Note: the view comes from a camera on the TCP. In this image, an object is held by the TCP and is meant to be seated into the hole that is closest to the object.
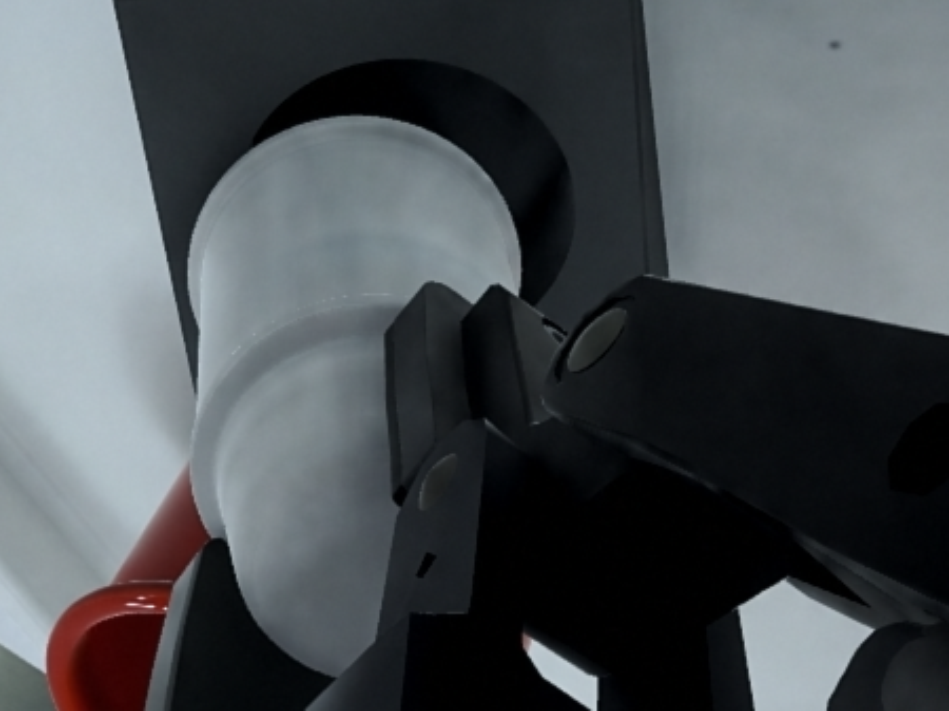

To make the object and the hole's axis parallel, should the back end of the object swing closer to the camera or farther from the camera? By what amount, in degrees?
6.7 degrees farther
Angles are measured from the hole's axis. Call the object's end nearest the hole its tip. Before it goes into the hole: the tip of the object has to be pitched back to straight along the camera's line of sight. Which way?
Toward the lens
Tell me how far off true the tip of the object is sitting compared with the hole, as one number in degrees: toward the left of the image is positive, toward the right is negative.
5.3°
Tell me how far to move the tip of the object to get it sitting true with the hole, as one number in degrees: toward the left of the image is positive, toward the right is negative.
-5.3°
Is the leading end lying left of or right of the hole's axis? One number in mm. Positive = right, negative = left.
-6.2
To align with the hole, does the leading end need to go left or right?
right
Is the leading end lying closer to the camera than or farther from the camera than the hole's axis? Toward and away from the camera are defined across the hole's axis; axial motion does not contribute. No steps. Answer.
farther
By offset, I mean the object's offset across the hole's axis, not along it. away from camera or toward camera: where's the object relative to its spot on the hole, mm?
away from camera, 6.2 mm
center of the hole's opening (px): (403, 213)
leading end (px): (354, 269)
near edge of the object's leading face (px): (364, 114)
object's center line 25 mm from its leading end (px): (362, 357)
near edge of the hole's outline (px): (418, 59)
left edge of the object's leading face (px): (188, 260)
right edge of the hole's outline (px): (574, 229)
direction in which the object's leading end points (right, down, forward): [-0.02, -0.33, 0.94]
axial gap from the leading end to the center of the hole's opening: 5.7 mm
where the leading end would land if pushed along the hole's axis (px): (356, 248)
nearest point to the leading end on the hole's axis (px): (402, 234)
